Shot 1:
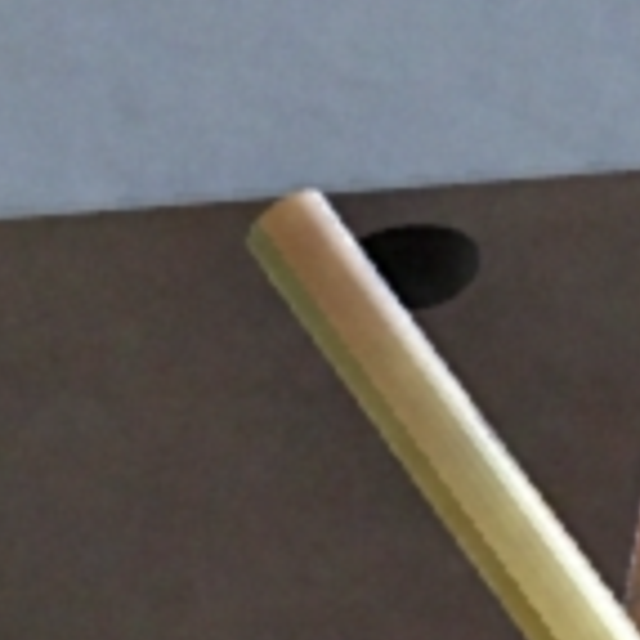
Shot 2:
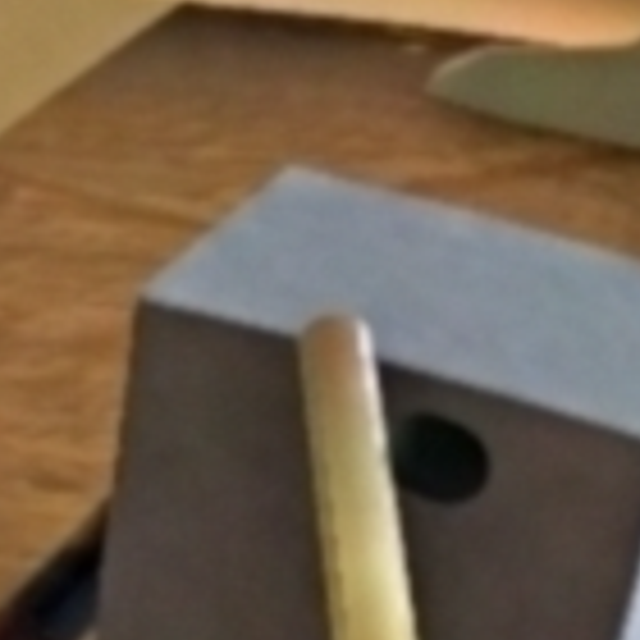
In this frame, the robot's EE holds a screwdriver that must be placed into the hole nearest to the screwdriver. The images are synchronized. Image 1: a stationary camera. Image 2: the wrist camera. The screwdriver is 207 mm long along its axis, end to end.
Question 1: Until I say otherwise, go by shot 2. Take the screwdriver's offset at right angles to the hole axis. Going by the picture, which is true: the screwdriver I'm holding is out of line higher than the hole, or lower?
higher
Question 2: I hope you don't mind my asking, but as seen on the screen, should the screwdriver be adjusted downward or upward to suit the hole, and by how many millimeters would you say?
Downward, 10 mm
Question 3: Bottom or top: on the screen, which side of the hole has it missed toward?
top
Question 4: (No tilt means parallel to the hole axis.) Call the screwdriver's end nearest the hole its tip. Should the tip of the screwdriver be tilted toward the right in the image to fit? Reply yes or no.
yes
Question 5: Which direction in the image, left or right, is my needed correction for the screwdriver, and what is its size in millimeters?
Right, 6 mm
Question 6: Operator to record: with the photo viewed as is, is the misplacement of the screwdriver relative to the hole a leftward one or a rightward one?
Leftward
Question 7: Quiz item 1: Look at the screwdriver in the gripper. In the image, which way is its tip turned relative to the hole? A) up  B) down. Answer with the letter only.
A
